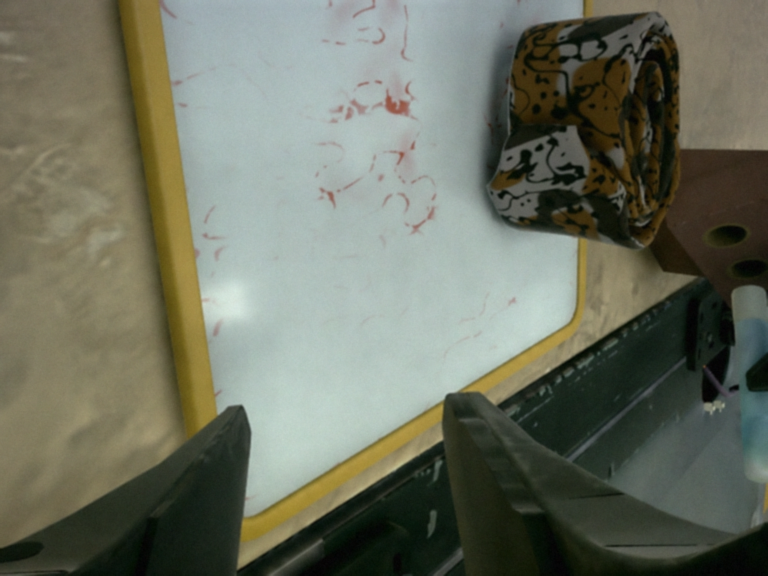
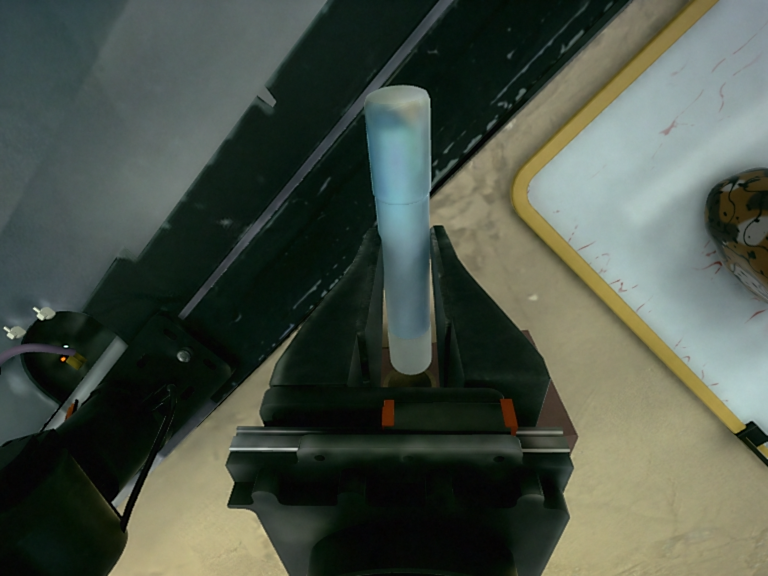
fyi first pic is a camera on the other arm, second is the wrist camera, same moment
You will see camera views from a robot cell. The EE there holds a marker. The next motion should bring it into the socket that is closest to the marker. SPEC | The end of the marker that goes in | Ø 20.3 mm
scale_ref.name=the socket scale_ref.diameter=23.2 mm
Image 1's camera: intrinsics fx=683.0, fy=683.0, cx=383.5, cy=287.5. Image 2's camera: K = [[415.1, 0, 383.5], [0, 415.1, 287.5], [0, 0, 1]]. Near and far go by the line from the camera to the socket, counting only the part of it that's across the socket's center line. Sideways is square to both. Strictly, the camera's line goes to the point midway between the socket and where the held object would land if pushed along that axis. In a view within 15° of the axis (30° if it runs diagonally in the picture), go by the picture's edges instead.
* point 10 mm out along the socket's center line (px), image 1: (750, 281)
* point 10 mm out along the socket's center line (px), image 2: (408, 374)
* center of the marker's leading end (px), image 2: (411, 360)
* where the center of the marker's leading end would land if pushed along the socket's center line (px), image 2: (413, 381)
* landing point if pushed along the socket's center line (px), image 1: (744, 268)
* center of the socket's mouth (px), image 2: (409, 385)
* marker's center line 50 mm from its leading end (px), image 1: (754, 359)
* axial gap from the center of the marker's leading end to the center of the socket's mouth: 18.7 mm
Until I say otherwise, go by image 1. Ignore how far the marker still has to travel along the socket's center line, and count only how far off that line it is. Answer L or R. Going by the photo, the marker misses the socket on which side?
L
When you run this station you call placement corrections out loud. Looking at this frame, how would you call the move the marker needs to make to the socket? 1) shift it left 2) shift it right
2
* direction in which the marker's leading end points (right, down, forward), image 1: [0.18, -0.86, 0.48]
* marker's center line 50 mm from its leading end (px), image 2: (406, 282)
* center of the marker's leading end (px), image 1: (748, 291)
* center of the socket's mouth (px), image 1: (748, 268)
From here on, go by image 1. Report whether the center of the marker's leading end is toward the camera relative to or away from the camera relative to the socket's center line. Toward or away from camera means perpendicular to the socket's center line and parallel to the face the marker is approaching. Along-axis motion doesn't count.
toward
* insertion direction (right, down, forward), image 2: [0.10, 0.73, 0.67]
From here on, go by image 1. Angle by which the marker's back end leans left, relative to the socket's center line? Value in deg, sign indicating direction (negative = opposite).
4
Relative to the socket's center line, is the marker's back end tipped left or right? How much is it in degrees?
left, 4°
